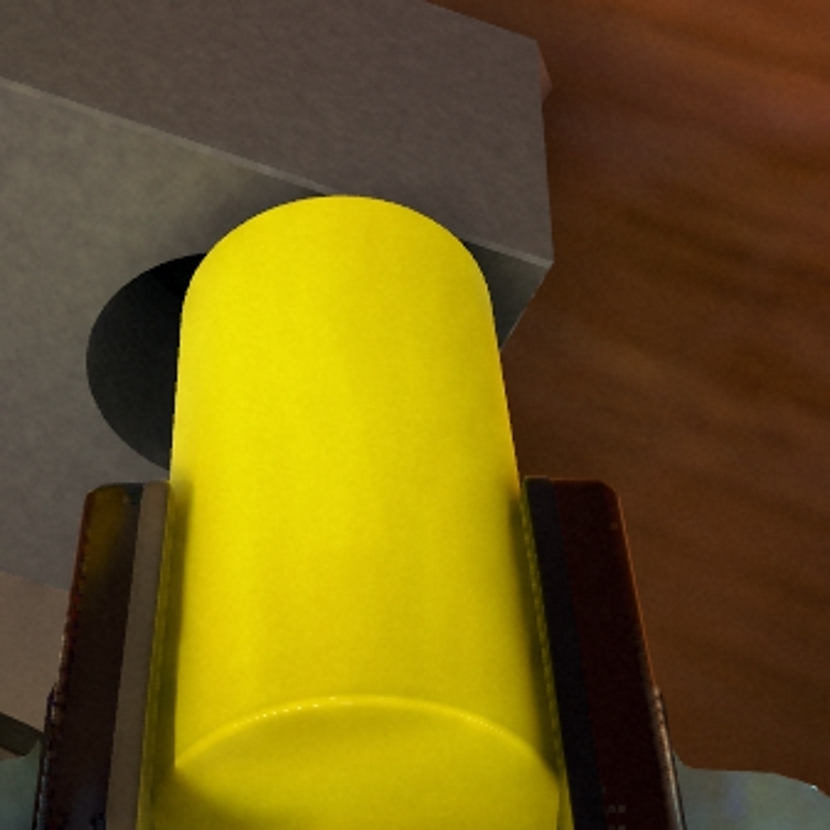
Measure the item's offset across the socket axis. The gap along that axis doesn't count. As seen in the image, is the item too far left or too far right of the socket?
Too far right

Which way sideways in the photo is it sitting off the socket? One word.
right

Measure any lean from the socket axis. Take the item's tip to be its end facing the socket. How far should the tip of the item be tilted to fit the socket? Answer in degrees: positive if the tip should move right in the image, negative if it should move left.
+4°

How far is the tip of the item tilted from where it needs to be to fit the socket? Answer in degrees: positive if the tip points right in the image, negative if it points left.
-4°

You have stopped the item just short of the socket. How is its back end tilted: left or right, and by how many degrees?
Right, 4°

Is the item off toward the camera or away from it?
toward
